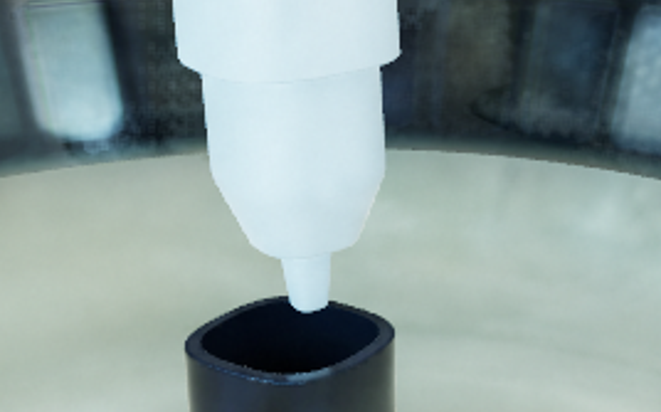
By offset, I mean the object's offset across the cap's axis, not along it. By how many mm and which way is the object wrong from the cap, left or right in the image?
2 mm right
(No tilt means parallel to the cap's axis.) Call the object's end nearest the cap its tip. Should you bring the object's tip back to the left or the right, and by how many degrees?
The left, 2°
